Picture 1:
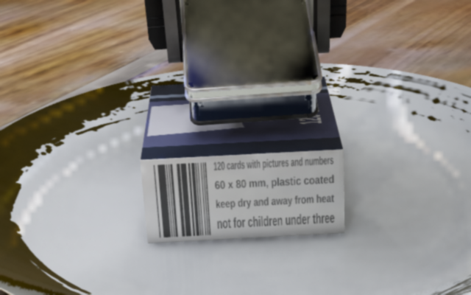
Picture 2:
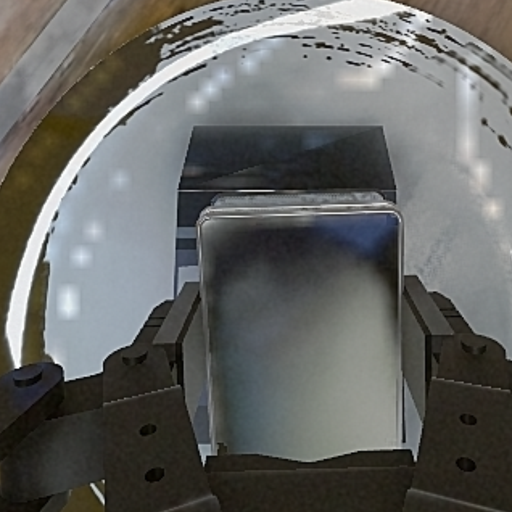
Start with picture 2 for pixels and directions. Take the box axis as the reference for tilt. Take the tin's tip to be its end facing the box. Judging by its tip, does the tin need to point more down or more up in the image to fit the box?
down
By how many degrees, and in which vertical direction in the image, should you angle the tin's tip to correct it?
21° down
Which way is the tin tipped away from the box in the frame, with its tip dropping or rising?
rising
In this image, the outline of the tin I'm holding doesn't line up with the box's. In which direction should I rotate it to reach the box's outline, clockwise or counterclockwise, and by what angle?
Clockwise, 2°.
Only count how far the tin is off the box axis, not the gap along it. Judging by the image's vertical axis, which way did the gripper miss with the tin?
Up
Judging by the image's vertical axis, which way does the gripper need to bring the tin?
Down
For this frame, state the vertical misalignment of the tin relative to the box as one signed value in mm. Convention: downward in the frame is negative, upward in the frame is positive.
+5.3 mm
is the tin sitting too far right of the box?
yes
